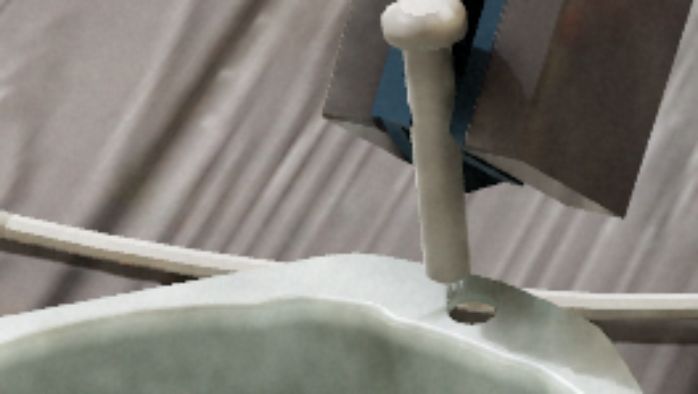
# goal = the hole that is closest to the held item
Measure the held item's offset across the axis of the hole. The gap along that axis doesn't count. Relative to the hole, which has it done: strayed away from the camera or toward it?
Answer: away
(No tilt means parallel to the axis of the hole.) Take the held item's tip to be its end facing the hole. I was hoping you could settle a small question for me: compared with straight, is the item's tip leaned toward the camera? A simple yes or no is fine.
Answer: Yes
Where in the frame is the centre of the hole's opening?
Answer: [472, 308]
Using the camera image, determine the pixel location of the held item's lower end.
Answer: [448, 276]
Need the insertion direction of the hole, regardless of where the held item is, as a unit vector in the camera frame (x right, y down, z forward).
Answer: [0.08, 0.78, 0.63]
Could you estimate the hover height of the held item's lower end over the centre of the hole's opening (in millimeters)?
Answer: 1.7 mm
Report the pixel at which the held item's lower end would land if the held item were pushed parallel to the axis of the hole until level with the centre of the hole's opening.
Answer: [449, 290]
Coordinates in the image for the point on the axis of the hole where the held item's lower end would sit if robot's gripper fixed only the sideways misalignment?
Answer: [471, 293]
